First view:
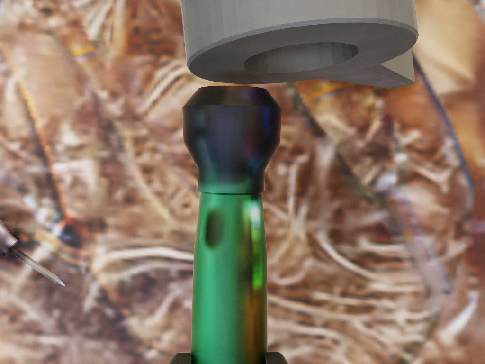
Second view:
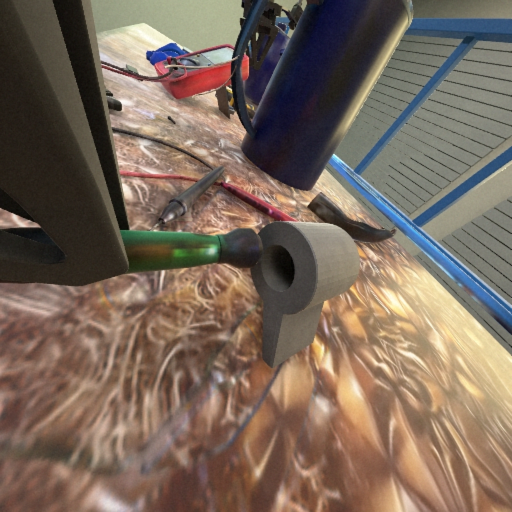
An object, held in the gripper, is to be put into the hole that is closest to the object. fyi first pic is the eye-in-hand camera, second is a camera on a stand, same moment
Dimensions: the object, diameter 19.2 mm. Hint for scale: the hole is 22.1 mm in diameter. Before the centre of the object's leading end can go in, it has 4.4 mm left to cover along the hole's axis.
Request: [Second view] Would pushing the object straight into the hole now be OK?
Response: No. Tilt the object's rear end 2 deg down in the image and 8 deg towards the camera, pivoting on its leading end. Shift the object 10.8 mm down in the image and 8.3 mm towards the camera. Then push it straight in.
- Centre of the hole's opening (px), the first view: [300, 59]
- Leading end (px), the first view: [232, 89]
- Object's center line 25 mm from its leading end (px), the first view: [230, 218]
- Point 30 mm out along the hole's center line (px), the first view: [316, 214]
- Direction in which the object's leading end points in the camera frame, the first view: [0.01, -1.00, -0.06]
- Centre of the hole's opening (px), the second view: [276, 268]
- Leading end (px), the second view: [255, 247]
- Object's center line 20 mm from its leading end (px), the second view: [215, 249]
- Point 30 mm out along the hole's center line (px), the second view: [217, 278]
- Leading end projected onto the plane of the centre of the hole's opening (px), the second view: [262, 247]
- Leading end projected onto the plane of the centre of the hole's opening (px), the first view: [230, 66]
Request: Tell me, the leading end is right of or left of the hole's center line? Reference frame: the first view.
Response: Left
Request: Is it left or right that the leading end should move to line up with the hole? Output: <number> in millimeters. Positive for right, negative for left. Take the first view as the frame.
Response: 13.6
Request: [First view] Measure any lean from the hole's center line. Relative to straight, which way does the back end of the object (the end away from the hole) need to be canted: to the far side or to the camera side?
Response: Camera side
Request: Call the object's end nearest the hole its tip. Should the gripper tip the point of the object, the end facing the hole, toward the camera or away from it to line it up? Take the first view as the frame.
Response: Away from it
